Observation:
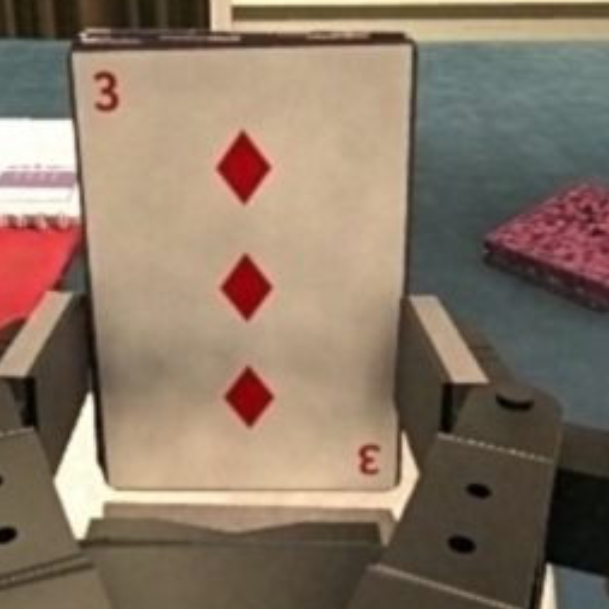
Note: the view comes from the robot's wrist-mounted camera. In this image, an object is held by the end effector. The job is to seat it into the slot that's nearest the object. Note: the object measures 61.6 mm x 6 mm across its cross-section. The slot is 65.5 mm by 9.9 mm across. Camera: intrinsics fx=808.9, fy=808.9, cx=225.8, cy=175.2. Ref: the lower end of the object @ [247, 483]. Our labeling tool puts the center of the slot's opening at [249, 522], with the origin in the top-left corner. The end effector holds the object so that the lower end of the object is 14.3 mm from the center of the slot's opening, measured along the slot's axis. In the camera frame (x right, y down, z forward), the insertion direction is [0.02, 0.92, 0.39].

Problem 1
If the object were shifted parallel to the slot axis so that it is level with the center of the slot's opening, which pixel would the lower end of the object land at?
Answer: [247, 535]
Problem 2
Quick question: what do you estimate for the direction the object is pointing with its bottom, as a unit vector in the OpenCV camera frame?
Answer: [0.02, 0.96, 0.29]
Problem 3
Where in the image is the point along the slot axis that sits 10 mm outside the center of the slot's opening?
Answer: [249, 486]
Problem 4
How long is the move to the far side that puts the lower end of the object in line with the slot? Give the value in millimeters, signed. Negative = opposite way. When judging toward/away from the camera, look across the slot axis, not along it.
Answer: 3.6
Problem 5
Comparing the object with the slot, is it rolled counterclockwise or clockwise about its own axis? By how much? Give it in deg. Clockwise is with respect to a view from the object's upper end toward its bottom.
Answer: Counterclockwise, 0.5°
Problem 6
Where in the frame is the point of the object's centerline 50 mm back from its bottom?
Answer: [245, 255]
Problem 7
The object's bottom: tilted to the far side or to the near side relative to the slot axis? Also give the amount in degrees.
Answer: Near side, 5.9°
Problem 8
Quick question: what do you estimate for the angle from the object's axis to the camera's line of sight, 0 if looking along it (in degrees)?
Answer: 52.1°
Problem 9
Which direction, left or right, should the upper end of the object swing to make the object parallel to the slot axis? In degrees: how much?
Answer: Right, 0.1°
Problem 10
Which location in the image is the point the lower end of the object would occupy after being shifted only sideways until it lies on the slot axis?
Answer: [249, 470]
